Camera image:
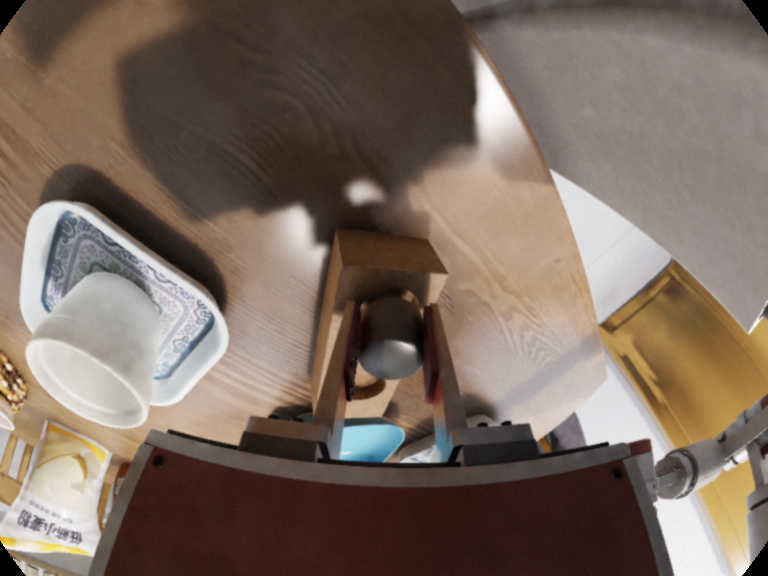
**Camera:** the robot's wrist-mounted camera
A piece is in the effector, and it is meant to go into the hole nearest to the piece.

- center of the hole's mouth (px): (389, 311)
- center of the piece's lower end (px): (391, 321)
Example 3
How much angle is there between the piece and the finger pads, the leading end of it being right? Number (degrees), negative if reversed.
0
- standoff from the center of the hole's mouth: 0.0072 m
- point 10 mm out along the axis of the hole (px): (393, 325)
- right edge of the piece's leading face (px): (422, 316)
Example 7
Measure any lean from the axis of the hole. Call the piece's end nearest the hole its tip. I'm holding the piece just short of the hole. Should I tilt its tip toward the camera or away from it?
Toward the camera.
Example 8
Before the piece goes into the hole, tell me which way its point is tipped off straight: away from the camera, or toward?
Away
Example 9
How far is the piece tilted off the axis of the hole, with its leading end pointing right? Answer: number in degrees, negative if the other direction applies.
12
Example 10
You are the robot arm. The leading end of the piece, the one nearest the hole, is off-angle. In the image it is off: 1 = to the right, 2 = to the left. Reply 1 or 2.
1
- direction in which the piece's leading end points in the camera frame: [0.03, -0.60, 0.80]
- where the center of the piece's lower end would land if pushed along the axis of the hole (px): (388, 311)
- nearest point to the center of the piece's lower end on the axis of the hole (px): (392, 321)
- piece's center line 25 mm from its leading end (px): (391, 358)
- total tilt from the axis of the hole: 13°
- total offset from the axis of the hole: 0.0003 m
